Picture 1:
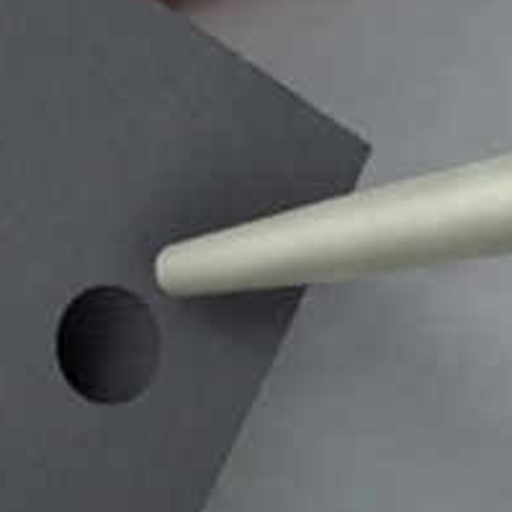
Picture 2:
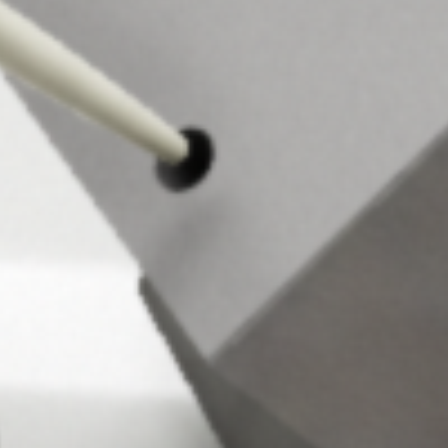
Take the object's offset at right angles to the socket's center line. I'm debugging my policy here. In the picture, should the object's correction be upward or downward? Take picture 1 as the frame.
Downward

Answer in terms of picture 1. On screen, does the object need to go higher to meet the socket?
No

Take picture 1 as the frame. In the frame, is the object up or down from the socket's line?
It's up from the line in the frame.

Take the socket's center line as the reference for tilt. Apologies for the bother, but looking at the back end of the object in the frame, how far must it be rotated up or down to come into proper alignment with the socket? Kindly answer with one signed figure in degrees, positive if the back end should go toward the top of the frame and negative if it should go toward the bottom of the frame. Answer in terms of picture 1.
-4°

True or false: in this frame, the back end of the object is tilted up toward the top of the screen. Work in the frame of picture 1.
True

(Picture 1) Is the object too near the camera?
No

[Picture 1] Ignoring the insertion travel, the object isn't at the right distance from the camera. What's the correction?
Bring it closer to the camera.

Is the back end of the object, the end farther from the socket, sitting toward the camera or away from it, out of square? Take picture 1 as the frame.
Away from it
